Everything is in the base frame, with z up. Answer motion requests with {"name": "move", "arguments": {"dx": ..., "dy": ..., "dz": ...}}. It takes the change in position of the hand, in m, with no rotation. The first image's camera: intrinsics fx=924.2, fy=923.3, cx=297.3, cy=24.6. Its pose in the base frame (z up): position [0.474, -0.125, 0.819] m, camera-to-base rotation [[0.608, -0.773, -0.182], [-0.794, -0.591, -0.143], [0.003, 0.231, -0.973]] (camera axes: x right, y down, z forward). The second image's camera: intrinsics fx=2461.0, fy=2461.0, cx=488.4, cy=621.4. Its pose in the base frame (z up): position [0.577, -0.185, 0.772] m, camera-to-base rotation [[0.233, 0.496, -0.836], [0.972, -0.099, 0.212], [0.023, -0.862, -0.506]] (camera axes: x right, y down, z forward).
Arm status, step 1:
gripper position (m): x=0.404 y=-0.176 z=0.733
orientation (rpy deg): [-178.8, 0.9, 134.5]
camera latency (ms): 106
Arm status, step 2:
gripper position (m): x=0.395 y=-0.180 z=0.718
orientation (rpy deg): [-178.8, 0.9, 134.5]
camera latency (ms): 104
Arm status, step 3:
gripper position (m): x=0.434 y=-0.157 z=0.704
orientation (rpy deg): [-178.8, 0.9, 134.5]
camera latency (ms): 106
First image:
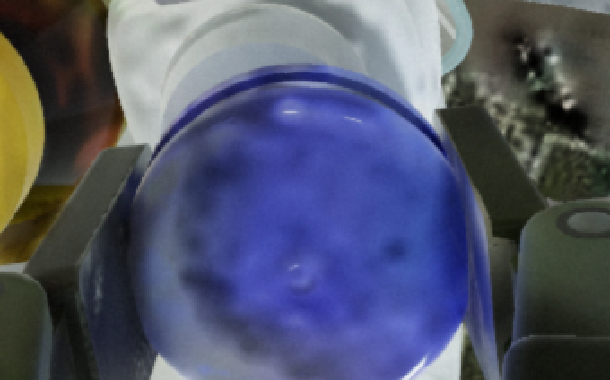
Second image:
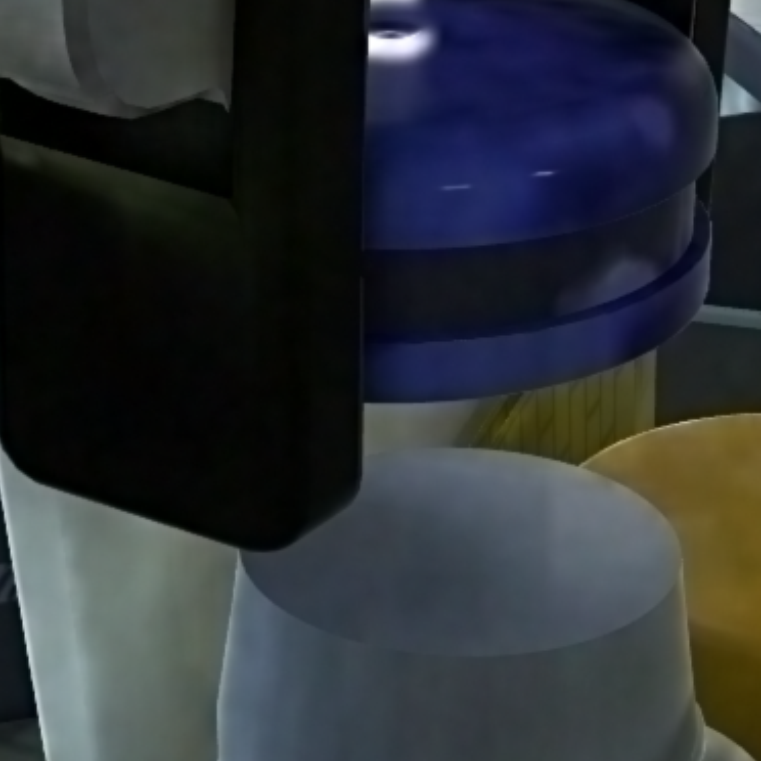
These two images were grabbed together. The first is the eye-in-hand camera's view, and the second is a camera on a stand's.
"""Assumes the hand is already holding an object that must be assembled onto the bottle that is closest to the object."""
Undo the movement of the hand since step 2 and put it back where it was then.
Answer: {"name": "move", "arguments": {"dx": -0.039, "dy": -0.023, "dz": 0.014}}

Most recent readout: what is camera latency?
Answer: 106 ms

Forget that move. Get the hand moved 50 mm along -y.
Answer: {"name": "move", "arguments": {"dx": 0.000, "dy": -0.050, "dz": 0.000}}
